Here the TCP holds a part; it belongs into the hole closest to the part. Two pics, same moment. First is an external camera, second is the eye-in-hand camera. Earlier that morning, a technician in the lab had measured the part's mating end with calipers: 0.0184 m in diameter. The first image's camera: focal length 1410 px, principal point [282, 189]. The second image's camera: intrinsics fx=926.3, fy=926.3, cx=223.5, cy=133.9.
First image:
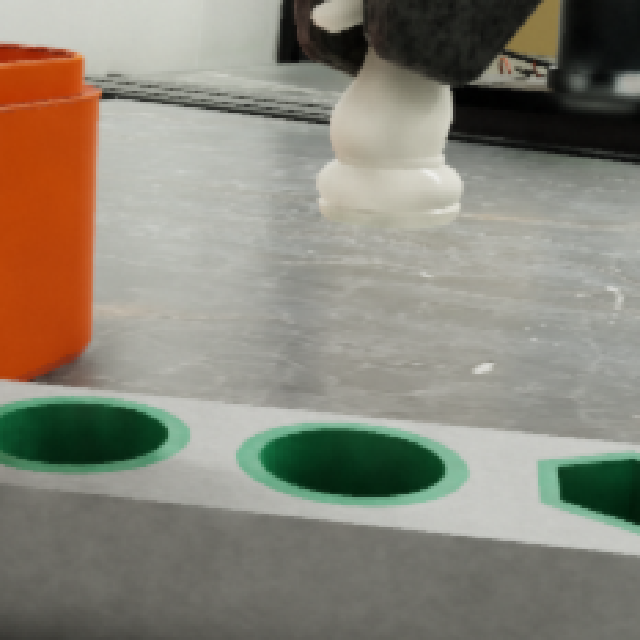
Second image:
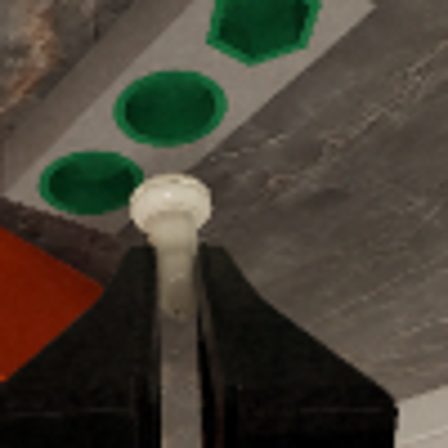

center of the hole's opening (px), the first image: [352, 461]
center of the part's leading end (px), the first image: [388, 216]
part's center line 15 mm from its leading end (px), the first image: [392, 98]
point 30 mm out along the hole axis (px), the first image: [367, 229]
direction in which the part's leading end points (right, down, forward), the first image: [-0.03, 0.99, 0.16]
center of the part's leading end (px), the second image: [169, 194]
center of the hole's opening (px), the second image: [170, 110]
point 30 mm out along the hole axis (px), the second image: [182, 203]
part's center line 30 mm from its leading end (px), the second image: [180, 310]
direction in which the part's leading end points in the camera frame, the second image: [-0.11, -0.77, 0.63]
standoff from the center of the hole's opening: 31 mm
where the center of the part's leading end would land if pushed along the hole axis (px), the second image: [158, 97]
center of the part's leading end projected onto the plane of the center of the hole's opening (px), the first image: [372, 448]
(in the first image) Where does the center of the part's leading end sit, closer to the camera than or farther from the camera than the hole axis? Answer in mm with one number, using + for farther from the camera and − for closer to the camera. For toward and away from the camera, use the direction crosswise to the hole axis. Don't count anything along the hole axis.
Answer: 5
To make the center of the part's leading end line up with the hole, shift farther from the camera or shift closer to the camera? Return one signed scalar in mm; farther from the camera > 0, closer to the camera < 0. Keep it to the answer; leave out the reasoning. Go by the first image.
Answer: -5
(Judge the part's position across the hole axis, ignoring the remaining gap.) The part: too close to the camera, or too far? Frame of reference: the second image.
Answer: Too close
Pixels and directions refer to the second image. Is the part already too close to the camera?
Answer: Yes
